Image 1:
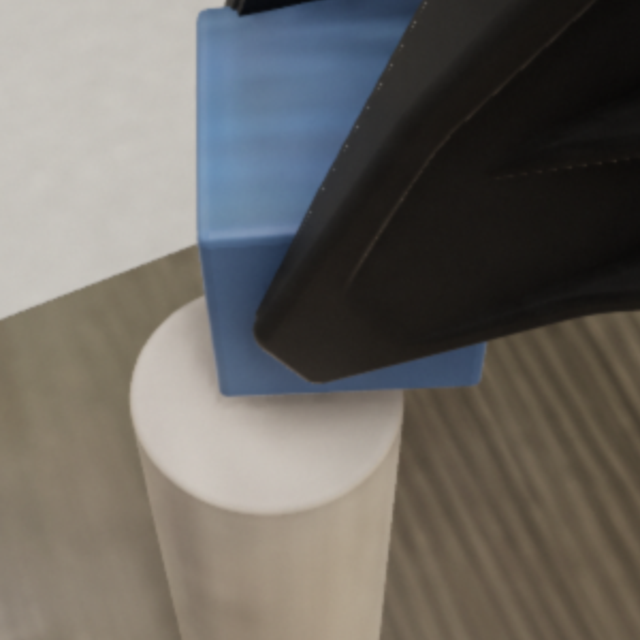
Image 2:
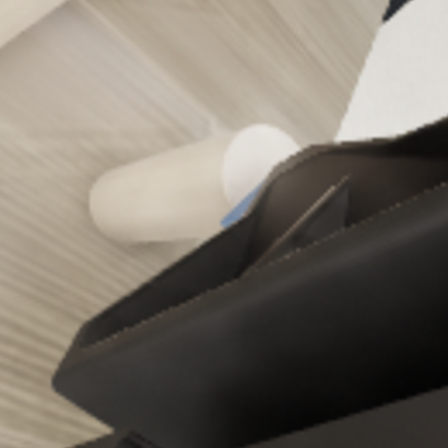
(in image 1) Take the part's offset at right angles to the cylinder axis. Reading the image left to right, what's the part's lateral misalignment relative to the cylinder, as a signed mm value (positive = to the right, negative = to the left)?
+9 mm
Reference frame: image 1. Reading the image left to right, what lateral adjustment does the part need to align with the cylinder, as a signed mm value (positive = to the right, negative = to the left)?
-9 mm
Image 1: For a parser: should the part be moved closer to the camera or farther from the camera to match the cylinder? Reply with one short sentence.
It should be moved closer to the camera.
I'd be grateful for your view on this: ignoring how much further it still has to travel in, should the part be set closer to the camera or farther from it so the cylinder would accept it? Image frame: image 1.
closer
